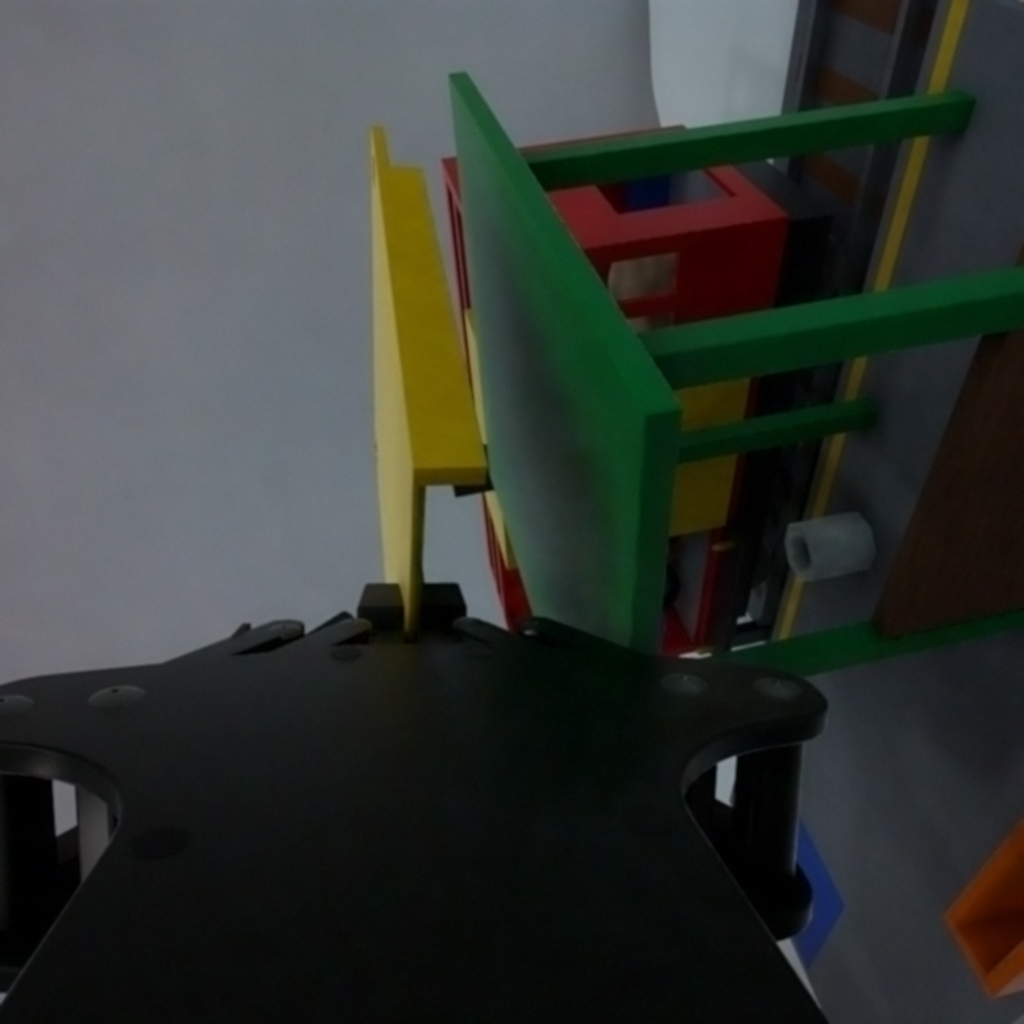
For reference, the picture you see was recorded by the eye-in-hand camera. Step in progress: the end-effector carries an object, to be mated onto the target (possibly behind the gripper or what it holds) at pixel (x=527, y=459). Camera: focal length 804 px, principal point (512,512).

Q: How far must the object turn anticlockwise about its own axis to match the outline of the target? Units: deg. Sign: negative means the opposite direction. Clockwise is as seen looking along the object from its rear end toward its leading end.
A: 2
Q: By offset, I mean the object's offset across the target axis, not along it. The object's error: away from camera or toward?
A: Toward the camera.
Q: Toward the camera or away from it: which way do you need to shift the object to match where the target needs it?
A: Away
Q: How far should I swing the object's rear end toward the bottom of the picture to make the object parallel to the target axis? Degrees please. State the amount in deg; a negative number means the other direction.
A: 9
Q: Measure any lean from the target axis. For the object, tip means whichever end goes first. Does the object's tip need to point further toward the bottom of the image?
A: No
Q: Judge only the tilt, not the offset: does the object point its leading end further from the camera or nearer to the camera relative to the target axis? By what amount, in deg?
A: further, 4°
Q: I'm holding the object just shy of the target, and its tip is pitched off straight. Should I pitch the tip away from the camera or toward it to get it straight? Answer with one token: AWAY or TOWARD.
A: TOWARD
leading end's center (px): (435,482)
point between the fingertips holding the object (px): (412,628)
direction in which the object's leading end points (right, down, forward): [0.98, -0.04, 0.19]
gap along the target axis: 24 mm
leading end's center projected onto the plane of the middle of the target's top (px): (542,462)
